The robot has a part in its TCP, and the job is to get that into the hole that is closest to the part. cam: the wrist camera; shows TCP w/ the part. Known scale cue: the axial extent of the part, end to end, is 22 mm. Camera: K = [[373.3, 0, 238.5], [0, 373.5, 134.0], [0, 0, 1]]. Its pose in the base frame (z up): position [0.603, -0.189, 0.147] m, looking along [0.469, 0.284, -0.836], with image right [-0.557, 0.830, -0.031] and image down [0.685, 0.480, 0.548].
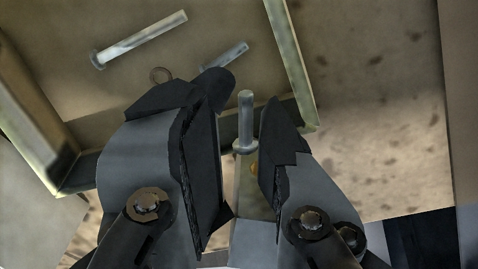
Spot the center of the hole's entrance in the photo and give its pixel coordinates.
(266, 168)
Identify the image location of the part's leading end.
(245, 147)
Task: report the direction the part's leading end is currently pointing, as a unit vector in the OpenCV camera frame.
[0.01, 0.78, 0.63]
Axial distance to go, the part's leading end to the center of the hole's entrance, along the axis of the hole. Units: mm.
10.6 mm
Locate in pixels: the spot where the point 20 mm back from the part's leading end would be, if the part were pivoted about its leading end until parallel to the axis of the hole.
(254, 98)
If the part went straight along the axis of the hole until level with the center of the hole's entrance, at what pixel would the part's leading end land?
(241, 169)
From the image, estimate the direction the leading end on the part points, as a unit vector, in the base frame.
[0.82, 0.56, -0.10]
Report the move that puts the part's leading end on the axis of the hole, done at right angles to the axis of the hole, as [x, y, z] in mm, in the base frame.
[-4.2, 8.8, -2.6]
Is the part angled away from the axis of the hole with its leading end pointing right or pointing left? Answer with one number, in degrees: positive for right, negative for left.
+8
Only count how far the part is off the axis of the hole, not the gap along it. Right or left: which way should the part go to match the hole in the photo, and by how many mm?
Right, 9.3 mm
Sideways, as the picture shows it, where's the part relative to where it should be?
Too far left
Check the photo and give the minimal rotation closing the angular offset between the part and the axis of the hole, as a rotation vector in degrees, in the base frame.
[2, -5, -9]
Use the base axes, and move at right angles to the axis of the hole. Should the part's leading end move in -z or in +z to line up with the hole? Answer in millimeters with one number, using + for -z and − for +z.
+2.6
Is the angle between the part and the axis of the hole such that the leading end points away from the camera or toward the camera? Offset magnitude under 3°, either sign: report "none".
Away
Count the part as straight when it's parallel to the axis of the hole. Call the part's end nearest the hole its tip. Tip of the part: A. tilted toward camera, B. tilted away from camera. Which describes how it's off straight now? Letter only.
B
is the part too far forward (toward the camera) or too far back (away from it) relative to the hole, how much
too far forward, 3.9 mm
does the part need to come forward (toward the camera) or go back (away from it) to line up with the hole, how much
back, 3.9 mm
